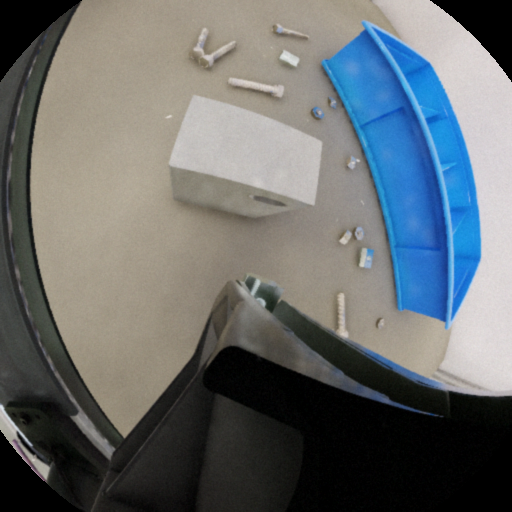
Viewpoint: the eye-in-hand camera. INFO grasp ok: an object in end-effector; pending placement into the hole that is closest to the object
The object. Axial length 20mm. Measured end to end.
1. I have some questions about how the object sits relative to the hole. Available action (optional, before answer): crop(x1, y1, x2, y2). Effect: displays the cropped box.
crop(180, 170, 340, 330)
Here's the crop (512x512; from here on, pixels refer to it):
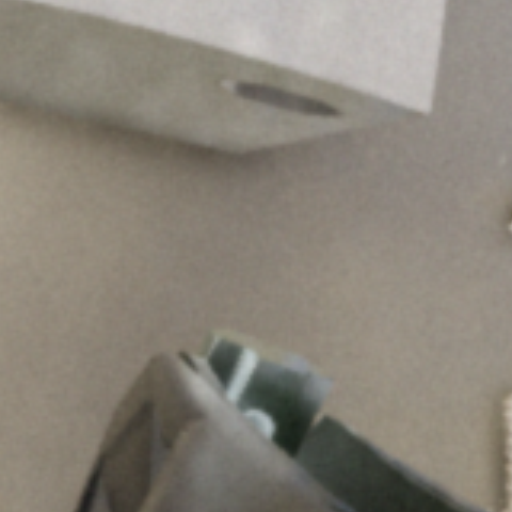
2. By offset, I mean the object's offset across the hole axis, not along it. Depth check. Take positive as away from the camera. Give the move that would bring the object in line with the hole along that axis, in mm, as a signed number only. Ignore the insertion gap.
+12
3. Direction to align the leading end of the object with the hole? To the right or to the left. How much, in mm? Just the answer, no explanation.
5 mm left
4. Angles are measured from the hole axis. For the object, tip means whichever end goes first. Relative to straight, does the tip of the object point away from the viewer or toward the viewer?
toward
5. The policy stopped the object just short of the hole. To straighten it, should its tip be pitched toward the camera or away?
Its tip should be pitched away from the camera.
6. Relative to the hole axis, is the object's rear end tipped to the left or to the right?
left
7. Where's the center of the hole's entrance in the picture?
(281, 99)
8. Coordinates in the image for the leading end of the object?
(272, 352)
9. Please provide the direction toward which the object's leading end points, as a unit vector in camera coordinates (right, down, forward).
[0.43, -0.90, -0.12]
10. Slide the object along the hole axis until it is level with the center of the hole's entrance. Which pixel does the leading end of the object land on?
(322, 85)
